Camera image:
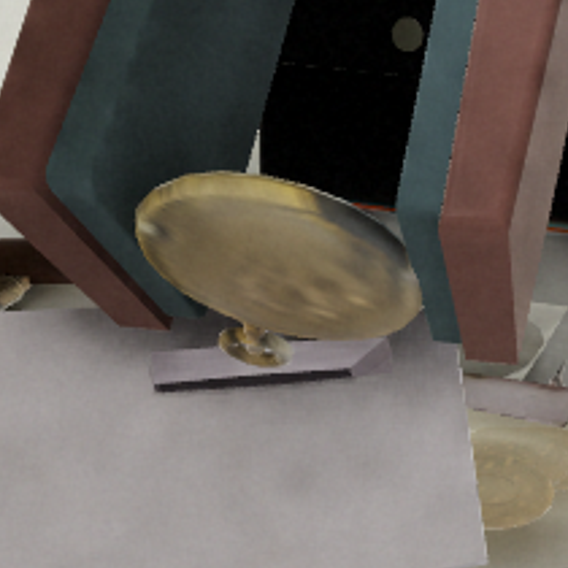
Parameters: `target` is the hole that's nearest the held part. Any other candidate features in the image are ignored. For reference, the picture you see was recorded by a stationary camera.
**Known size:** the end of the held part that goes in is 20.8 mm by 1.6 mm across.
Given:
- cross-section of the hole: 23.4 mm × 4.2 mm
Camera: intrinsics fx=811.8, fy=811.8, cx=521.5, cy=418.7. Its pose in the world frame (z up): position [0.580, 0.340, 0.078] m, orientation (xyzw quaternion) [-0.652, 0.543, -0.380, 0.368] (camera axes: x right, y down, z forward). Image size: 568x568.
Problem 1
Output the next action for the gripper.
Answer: Swing the held part's back end 9° toward the bottom of the picture, pivoting on its leading end. Turn it 20° anticlockwise, as seen from its back end. Move the held part 2.5 mm to the right. Then slide it straight in.
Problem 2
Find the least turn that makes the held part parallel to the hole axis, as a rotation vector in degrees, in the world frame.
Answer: [3, -8, -2]
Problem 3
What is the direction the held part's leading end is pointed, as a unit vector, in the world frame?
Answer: [0.62, 0.43, -0.66]
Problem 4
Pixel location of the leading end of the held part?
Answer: [252, 360]
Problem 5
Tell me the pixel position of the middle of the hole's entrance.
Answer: [278, 363]
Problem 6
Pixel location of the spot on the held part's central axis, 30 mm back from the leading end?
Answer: [307, 209]
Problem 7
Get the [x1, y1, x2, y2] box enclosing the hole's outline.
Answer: [148, 337, 393, 393]
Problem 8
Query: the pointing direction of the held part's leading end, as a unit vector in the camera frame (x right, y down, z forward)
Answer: [-0.41, 0.26, 0.87]
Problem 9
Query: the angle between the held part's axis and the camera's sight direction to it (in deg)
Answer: 20°
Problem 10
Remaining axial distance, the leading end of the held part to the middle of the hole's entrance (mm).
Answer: Hard to tell when looking along the axis: about 0 to 6 mm. A side view would help.
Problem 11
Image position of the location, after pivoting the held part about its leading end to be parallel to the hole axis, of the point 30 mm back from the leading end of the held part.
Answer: [297, 273]
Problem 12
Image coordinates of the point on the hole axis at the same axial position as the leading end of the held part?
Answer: [278, 362]
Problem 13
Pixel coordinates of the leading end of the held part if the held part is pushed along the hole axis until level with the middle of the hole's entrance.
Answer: [251, 361]
